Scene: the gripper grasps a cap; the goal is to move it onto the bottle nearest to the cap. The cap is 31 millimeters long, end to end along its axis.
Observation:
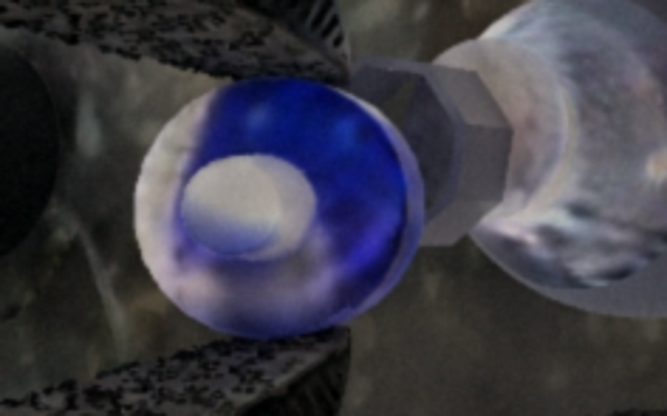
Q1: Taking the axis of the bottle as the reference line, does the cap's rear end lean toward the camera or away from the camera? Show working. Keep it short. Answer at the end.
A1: If it were straight, the cap would be seen about 36° from end-on
It's seen about 13° from end-on
Its rear end leans 36 - 13 = 23° toward the camera, so its leading end points away from the camera
Answer: Toward
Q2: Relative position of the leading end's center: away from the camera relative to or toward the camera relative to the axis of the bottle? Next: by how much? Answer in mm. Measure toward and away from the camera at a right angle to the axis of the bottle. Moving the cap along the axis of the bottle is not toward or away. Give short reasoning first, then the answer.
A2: Leading end at (299, 207), bottle at (381, 148)
Gap along the axis ≈ 7.9 mm
Pushed straight on, it lands at (338, 208)
Its miss has a component of 38.5 px away from the camera
Scale that way ≈ 6.93 px/mm
Offset = 38.5 / 6.93 = 5.6 mm
Answer: Away, 5.6 mm
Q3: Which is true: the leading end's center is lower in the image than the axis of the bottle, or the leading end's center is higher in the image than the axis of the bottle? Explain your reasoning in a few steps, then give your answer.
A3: Leading end at (299, 207), bottle at (381, 148)
Gap along the axis ≈ 7.9 mm
Pushed straight on, it lands at (338, 208)
Its miss has a component of 61.1 px down in the image
Scale that way ≈ 7.99 px/mm
Offset = 61.1 / 7.99 = 7.6 mm
Answer: Lower
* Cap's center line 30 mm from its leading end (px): (233, 206)
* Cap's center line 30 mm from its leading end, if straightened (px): (121, 204)
